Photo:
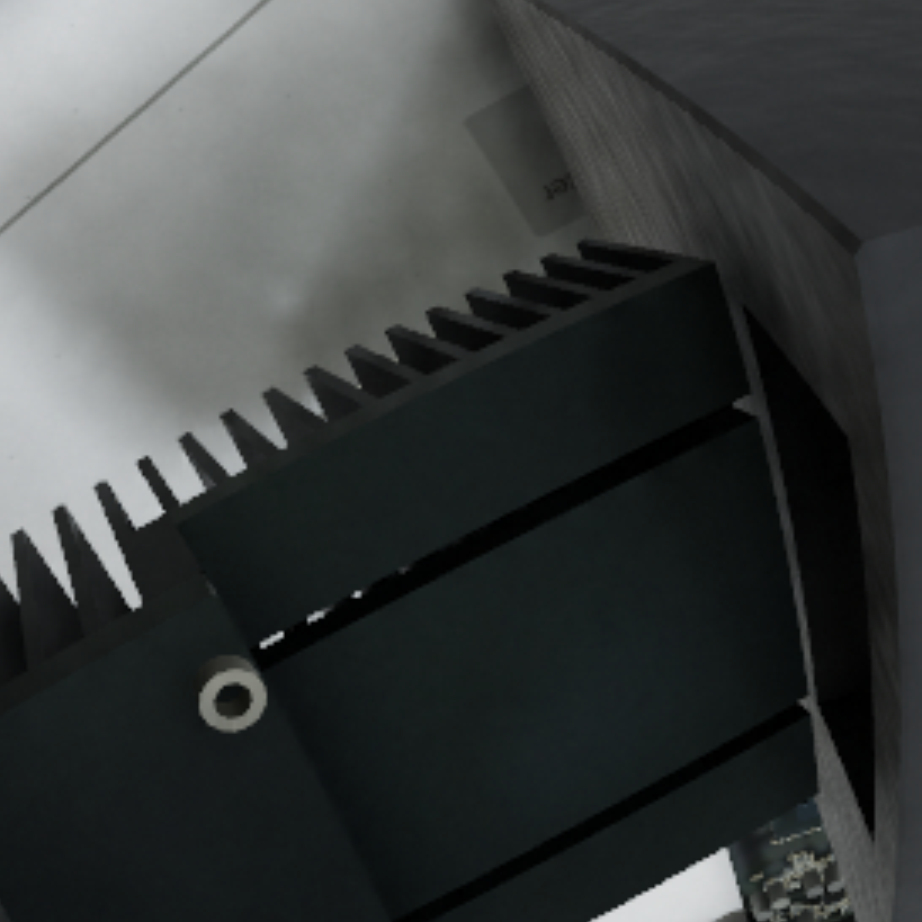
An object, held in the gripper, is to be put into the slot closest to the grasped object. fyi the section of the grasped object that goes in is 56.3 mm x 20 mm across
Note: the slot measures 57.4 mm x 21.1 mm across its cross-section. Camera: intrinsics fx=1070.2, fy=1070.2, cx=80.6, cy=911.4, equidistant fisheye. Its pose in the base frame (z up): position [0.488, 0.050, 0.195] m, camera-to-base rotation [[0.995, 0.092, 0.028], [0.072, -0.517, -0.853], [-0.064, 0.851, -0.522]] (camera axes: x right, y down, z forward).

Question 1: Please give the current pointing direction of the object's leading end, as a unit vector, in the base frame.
[0.80, 0.50, -0.31]

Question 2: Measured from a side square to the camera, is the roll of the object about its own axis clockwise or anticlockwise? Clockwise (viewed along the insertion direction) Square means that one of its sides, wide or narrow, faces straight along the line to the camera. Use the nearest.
Clockwise

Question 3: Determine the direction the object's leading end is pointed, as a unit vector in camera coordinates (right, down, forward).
[0.86, -0.45, -0.24]

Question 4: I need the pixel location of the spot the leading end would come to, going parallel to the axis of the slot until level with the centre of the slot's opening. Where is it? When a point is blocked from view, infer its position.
(795, 500)

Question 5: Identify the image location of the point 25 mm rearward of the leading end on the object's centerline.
(515, 633)

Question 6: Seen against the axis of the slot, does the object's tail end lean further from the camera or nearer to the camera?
Nearer

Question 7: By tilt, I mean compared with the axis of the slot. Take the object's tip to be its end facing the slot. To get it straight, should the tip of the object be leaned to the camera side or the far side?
Lean it 18° to the camera side.

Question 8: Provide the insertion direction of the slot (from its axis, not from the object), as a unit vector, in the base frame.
[0.77, 0.64, 0.00]

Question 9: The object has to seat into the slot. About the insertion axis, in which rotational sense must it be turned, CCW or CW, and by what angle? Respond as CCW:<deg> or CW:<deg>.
CW:13

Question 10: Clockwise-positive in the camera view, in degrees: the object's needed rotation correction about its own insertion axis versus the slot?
13°

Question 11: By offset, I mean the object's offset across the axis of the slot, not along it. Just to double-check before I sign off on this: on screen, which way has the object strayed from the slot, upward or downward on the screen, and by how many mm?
Upward, 10.4 mm

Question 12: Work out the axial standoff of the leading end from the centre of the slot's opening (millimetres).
7.7

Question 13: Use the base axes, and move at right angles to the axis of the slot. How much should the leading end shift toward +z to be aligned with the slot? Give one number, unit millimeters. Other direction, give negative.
7.3

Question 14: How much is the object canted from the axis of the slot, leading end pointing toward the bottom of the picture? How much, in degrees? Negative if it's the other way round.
-8

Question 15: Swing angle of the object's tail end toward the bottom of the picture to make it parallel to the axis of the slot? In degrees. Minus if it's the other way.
-8

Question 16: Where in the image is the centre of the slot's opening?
(831, 604)

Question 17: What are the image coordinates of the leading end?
(726, 524)

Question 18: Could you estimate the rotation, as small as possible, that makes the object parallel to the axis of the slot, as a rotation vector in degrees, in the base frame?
[12, -14, 7]

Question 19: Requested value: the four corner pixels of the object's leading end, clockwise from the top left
(586, 238), (714, 261), (819, 793), (720, 702)
